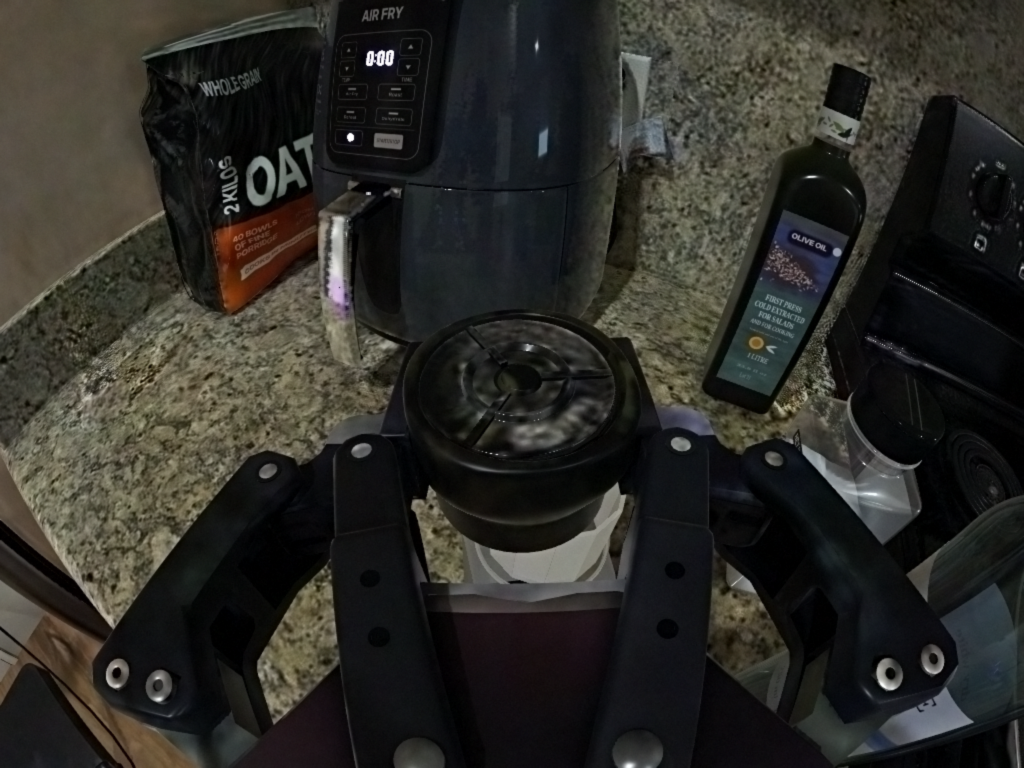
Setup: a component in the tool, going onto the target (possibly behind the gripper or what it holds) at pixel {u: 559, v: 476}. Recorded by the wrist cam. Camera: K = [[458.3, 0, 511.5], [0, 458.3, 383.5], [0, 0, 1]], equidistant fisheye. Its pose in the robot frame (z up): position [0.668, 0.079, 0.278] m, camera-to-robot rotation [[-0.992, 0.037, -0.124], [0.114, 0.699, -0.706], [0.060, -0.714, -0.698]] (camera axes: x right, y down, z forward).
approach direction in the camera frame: [-0.06, 0.71, 0.70]
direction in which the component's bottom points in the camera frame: [0.02, 0.71, 0.70]
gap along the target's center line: 4.5 mm
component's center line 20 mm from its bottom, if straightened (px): (525, 432)
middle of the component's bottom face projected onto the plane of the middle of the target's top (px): (518, 487)
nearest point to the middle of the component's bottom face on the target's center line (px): (561, 467)
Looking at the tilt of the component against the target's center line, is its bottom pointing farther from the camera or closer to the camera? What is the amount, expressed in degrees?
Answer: 1° farther
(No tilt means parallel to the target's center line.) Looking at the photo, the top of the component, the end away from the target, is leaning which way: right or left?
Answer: left
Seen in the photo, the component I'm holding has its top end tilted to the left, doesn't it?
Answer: Yes
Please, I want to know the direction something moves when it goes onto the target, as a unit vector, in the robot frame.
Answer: [0.00, 0.00, -1.00]
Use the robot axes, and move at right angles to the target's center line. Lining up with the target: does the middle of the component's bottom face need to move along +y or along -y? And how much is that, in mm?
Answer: 2.6 mm -y
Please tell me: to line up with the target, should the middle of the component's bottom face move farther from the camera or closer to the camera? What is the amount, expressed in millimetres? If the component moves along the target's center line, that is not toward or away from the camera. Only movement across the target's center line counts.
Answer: 6.3 mm farther
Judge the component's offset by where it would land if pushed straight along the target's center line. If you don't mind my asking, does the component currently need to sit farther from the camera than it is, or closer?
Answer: farther
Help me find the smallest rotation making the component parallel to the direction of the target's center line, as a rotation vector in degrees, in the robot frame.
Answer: [0, -5, 0]
